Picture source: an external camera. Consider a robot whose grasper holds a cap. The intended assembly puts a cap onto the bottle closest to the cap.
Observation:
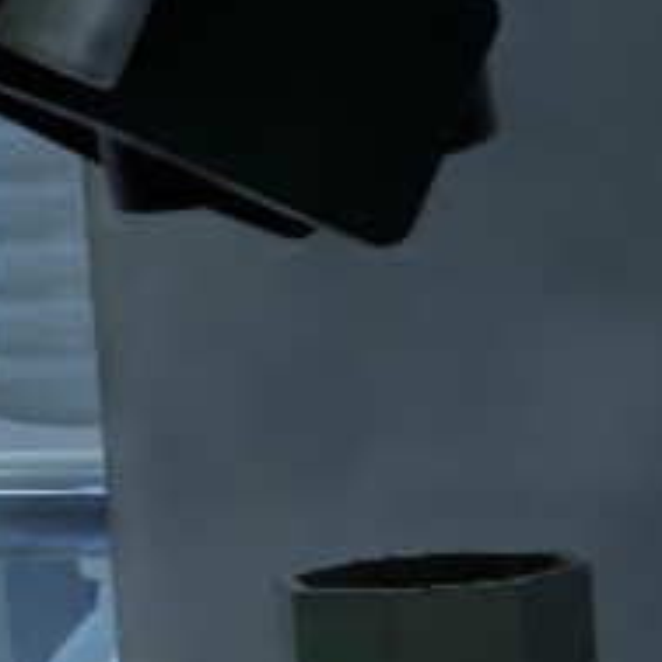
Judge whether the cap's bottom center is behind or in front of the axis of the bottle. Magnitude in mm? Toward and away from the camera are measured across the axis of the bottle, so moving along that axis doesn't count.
Can't tell exactly from this view: somewhere between 9 mm in front and 3 mm behind. I'd look again from closer, or from another side.

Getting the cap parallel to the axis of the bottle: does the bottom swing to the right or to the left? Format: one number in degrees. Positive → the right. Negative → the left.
-7

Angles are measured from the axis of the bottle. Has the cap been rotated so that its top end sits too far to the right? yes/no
no

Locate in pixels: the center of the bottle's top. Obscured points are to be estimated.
[430, 568]

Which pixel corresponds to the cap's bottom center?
[307, 174]

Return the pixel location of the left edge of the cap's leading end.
[112, 211]

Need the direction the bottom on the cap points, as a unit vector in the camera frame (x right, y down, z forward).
[0.18, 0.97, 0.14]

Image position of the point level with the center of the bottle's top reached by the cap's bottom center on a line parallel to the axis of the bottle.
[333, 577]

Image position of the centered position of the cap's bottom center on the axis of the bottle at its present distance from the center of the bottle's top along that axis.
[404, 166]
